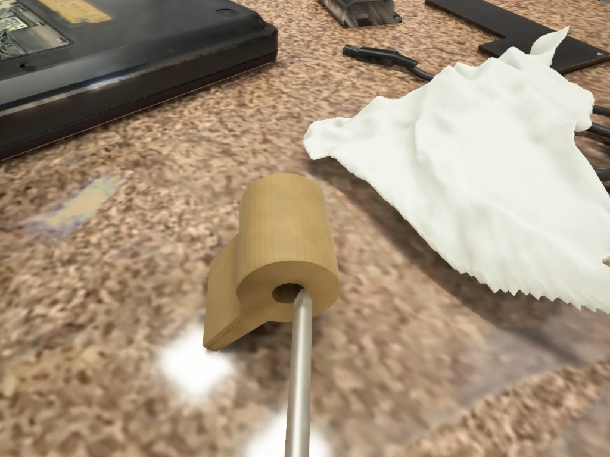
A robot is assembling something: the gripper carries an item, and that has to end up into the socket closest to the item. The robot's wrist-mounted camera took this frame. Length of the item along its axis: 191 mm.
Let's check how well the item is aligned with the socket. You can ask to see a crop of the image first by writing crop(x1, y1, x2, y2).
crop(220, 200, 410, 390)
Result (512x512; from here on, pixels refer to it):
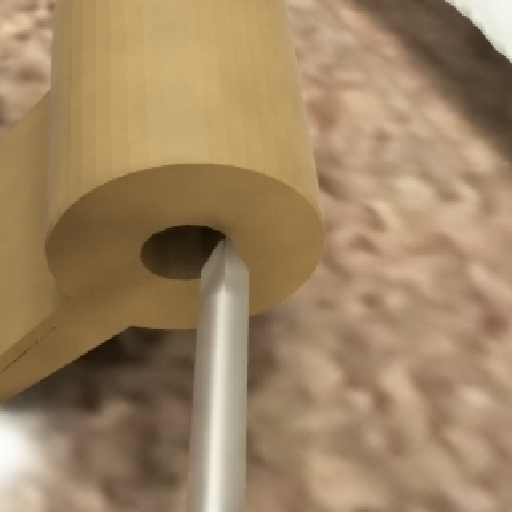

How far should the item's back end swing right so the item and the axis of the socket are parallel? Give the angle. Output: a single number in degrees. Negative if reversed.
6

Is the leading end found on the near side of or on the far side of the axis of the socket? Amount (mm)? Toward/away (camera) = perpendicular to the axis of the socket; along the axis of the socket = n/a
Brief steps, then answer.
Leading end at [226, 241], socket at [187, 253]
Gap along the axis ≈ 1.5 mm
Pushed straight in, it lands at [225, 230]
Its miss has a component of 19.5 px to the near side
Scale that way ≈ 5.48 px/mm
Offset = 19.5 / 5.48 = 3.6 mm
=> near side, 3.6 mm

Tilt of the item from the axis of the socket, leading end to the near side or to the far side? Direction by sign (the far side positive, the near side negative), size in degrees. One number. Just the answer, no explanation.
9

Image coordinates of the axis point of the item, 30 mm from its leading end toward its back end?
[217, 487]

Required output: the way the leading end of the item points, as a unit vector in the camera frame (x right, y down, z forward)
[0.02, -0.60, 0.80]

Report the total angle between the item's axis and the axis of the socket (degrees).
10°
